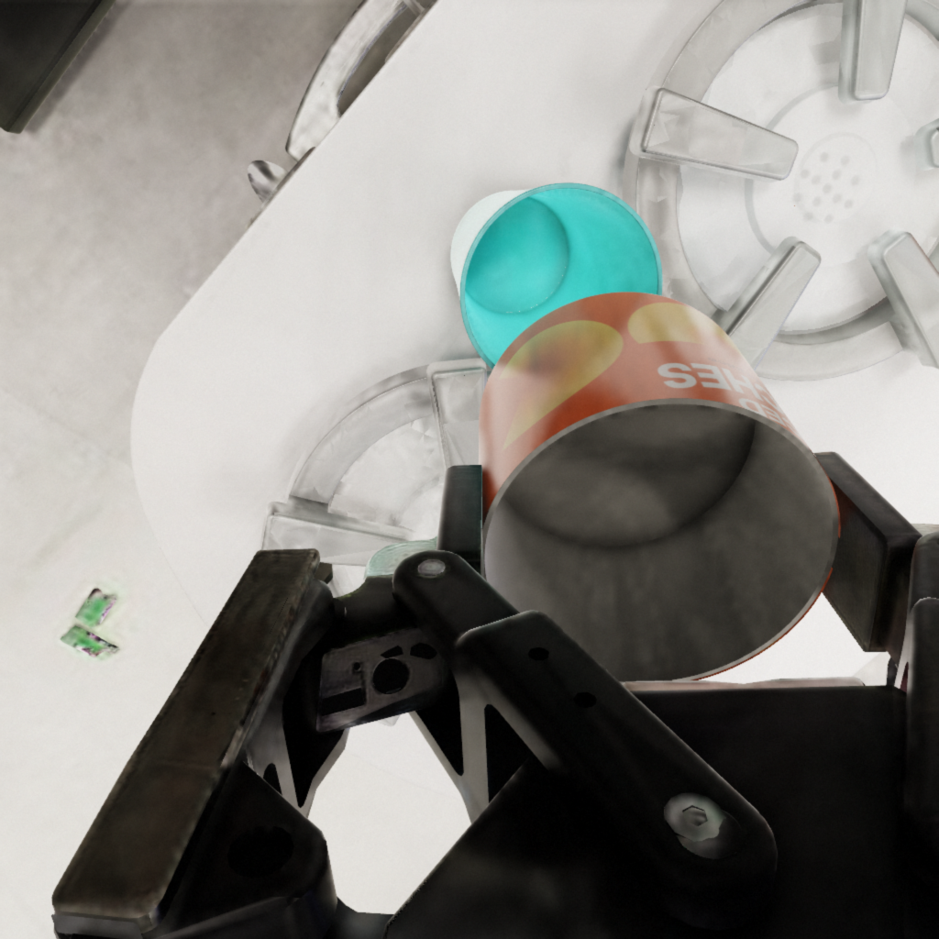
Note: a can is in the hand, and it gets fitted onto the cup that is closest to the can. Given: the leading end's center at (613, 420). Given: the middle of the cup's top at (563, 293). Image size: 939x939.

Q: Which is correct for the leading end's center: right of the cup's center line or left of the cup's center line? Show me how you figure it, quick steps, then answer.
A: Leading end at (613, 420), cup at (563, 293)
Gap along the axis ≈ 7.5 mm
Pushed straight on, it lands at (604, 411)
Its miss has a component of 48.4 px right
Scale that way ≈ 4.03 px/mm
Offset = 48.4 / 4.03 = 12.0 mm
Answer: Right
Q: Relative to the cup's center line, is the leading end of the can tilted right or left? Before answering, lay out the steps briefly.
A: Leading end at (613, 420)
50 mm back along its center line: (651, 543)
If it were straight, that would be at (693, 508)
The difference has a component of 36.2 px left
At about 5.18 px/mm, that's 36.2 / 5.18 = 7.0 mm
Its tail end leans asin(7.0 / 50) = 8° that way, so its leading end points right
Answer: Right
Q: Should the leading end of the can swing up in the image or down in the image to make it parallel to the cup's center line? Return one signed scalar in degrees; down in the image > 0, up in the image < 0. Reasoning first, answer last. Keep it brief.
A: Leading end at (613, 420)
50 mm back along its center line: (651, 543)
If it were straight, that would be at (693, 508)
The difference has a component of 35.2 px down in the image
At about 4.85 px/mm, that's 35.2 / 4.85 = 7.3 mm
Its tail end leans asin(7.3 / 50) = 8° that way, so its leading end points up in the image
Answer: 8
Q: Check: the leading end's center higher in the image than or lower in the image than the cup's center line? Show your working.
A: Leading end at (613, 420), cup at (563, 293)
Gap along the axis ≈ 7.5 mm
Pushed straight on, it lands at (604, 411)
Its miss has a component of 119.6 px down in the image
Scale that way ≈ 4.05 px/mm
Offset = 119.6 / 4.05 = 29.5 mm
Answer: Lower
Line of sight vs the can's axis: 29 degrees
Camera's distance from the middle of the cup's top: 19.4 cm
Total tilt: 12 degrees
